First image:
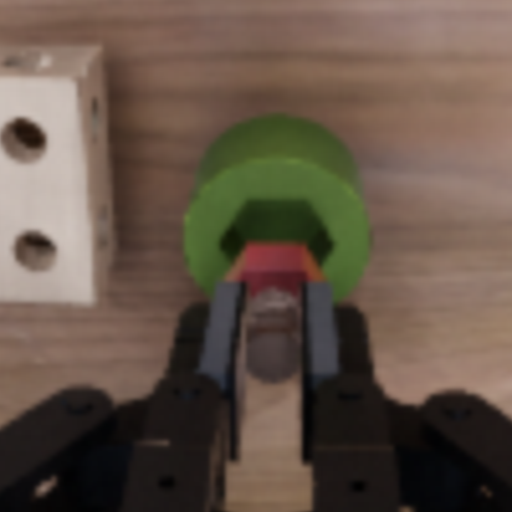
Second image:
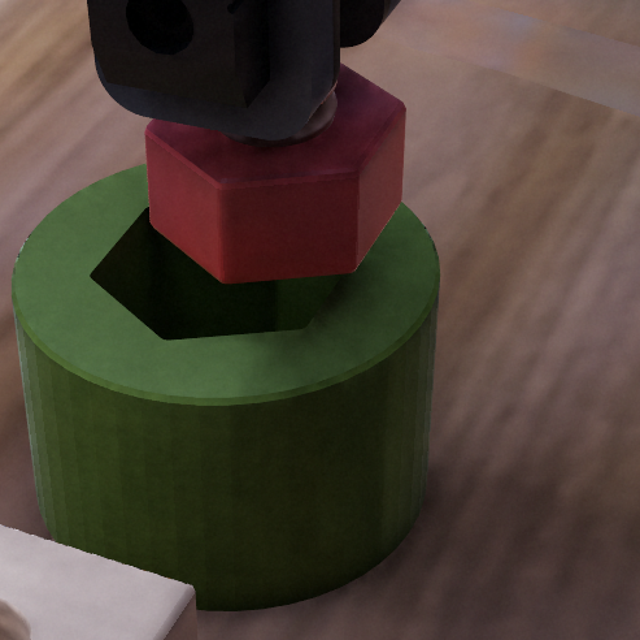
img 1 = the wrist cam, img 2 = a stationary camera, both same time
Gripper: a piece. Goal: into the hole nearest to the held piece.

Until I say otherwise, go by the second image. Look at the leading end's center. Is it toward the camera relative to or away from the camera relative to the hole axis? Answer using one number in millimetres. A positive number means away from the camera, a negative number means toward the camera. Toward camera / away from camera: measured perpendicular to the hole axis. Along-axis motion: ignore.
-2.9
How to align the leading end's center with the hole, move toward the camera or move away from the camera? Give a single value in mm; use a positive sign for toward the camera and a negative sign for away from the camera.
-2.9
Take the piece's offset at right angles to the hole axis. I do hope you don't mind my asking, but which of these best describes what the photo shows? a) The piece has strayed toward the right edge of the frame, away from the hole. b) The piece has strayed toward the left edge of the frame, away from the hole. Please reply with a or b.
a
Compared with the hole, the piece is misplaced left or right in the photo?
Right
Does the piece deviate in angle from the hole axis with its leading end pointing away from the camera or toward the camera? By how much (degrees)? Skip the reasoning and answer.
Away, 1°
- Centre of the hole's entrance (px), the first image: [276, 245]
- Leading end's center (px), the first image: [275, 283]
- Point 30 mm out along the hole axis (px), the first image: [275, 310]
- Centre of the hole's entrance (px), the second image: [222, 264]
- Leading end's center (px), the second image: [275, 216]
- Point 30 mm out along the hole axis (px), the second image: [214, 10]
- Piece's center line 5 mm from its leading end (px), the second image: [275, 175]
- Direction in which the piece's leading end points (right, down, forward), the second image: [0.10, 0.73, 0.68]
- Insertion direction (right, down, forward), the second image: [0.10, 0.74, 0.67]
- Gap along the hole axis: 7.8 mm
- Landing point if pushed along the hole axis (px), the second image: [276, 278]
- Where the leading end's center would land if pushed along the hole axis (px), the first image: [276, 267]
